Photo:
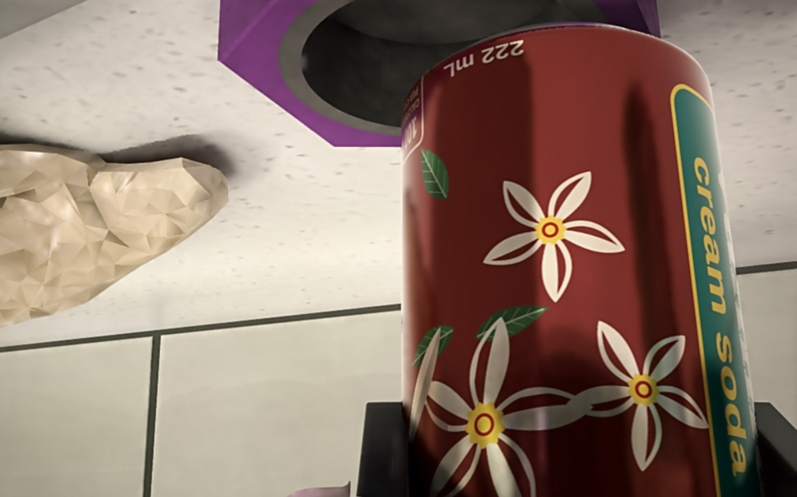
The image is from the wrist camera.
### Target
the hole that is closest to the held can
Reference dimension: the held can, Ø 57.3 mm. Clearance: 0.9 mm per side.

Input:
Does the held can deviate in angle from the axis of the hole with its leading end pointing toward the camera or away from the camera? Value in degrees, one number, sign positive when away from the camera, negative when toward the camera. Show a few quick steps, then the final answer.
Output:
If it were straight, the held can would be seen about 62° from end-on
It's seen about 60° from end-on
Its rear end leans 62 - 60 = 2° toward the camera, so its leading end points away from the camera
=> 2

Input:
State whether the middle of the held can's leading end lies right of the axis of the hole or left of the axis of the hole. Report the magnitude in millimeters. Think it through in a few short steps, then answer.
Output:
Leading end at (550, 90), hole at (444, 65)
Gap along the axis ≈ 11.9 mm
Pushed straight in, it lands at (545, 35)
Its miss has a component of 103.4 px right
Scale that way ≈ 5.01 px/mm
Offset = 103.4 / 5.01 = 20.6 mm
=> Right, 20.6 mm

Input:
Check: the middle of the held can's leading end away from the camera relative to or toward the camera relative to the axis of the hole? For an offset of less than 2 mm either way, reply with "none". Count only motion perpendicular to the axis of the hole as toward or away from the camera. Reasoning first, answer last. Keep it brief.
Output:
Leading end at (550, 90), hole at (444, 65)
Gap along the axis ≈ 11.9 mm
Pushed straight in, it lands at (545, 35)
Its miss has a component of 20.3 px toward the camera
Scale that way ≈ 2.6 px/mm
Offset = 20.3 / 2.6 = 7.8 mm
=> Toward
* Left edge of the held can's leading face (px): (425, 98)
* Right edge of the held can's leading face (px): (680, 81)
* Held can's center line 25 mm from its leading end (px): (558, 209)
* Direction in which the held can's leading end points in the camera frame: [0.00, -0.94, 0.35]
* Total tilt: 2 degrees
